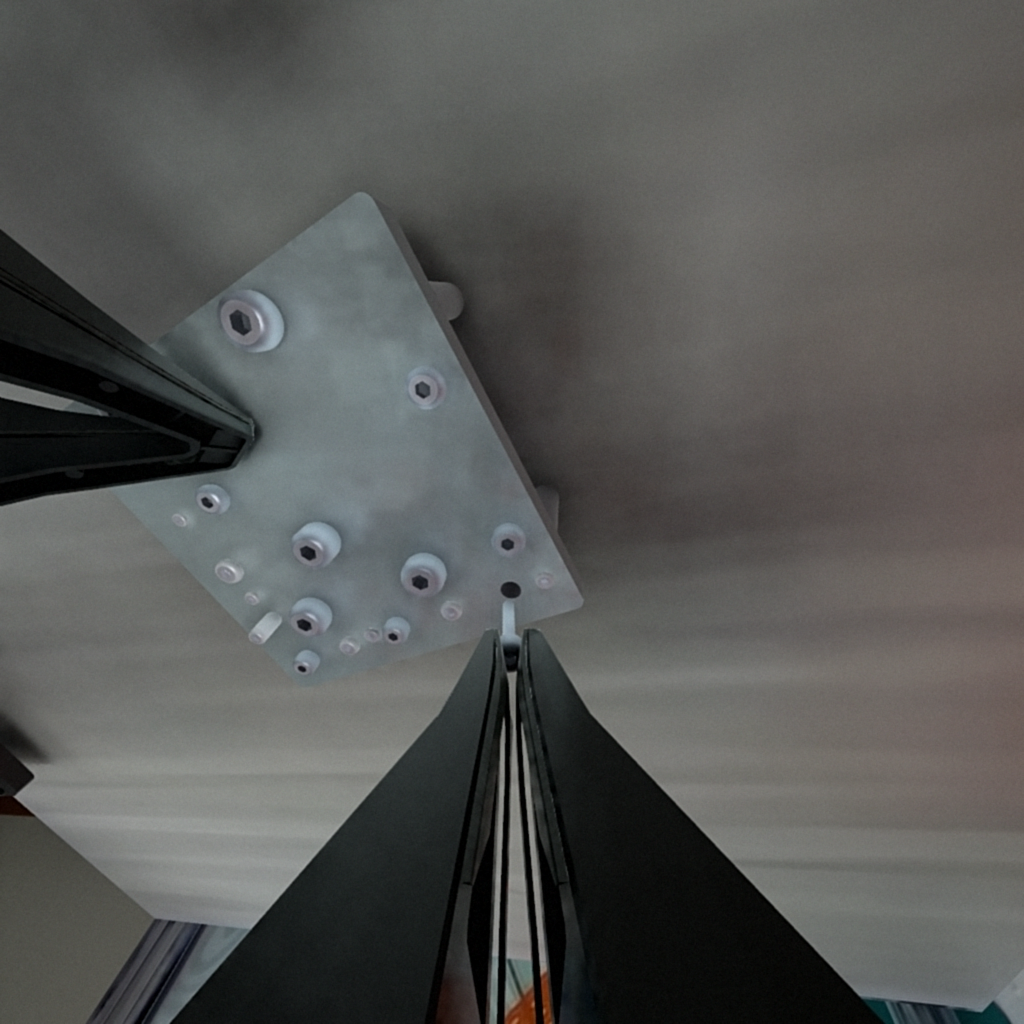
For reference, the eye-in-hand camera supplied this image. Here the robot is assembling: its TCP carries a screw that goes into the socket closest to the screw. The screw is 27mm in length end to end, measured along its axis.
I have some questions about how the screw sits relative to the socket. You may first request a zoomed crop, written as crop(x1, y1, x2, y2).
crop(420, 530, 600, 710)
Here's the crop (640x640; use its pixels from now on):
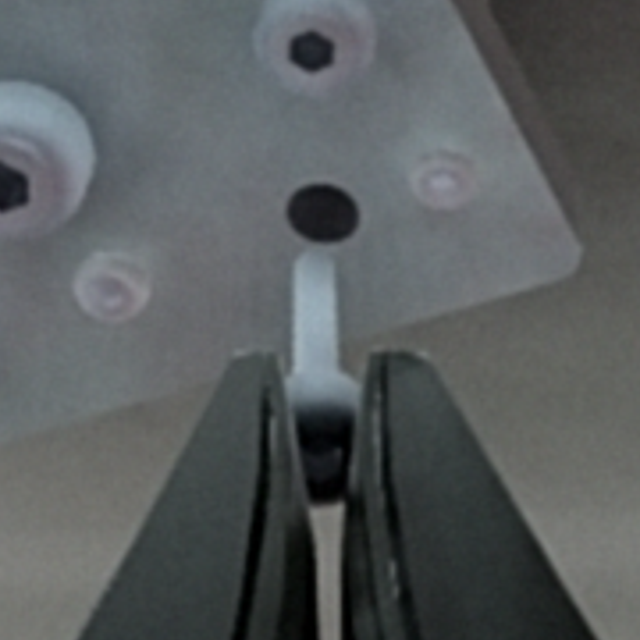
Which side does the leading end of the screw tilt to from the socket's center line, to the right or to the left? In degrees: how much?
6° left
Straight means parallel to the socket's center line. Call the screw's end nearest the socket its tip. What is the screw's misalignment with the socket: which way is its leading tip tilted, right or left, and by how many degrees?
Left, 6 degrees
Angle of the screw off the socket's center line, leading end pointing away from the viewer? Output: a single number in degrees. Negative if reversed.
+14
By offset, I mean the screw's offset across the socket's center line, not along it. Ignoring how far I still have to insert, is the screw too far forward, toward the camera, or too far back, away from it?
It's too far back.
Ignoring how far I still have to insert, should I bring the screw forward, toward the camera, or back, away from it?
I should bring it forward.
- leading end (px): (313, 264)
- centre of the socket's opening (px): (322, 213)
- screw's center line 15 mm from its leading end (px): (316, 359)
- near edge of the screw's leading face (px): (316, 246)
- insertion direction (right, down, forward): [0.12, -0.46, 0.88]
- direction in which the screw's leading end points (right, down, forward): [-0.02, -0.25, 0.97]
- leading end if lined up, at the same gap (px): (318, 238)
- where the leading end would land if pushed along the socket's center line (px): (318, 239)
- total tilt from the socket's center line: 15°
